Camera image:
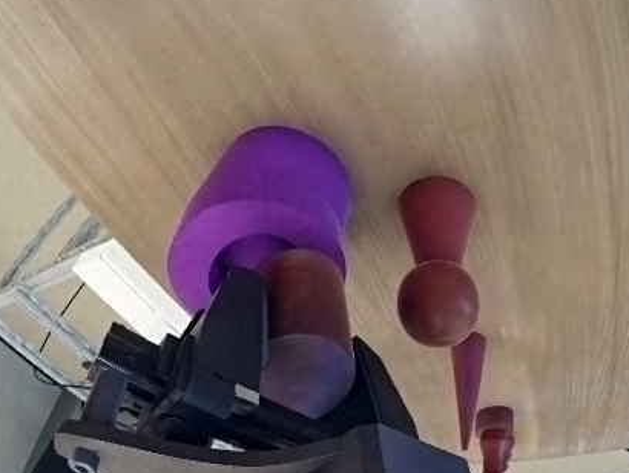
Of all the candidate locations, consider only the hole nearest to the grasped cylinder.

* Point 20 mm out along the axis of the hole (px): (251, 317)
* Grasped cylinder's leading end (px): (290, 297)
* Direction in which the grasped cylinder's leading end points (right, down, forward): [-0.02, -0.60, 0.80]
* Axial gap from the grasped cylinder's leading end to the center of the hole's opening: 13.1 mm
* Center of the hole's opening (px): (255, 278)
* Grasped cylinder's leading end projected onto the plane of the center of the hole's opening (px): (290, 273)
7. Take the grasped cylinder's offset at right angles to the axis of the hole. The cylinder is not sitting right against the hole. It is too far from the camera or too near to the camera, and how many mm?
Too near to the camera, by 3.6 mm.
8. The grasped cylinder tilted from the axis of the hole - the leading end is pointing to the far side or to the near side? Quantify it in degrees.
Far side, 5 deg
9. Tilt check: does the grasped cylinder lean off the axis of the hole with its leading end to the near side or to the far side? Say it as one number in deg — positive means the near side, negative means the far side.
-5
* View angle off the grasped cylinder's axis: 39 deg
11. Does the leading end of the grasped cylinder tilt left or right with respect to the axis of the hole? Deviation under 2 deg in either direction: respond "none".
none
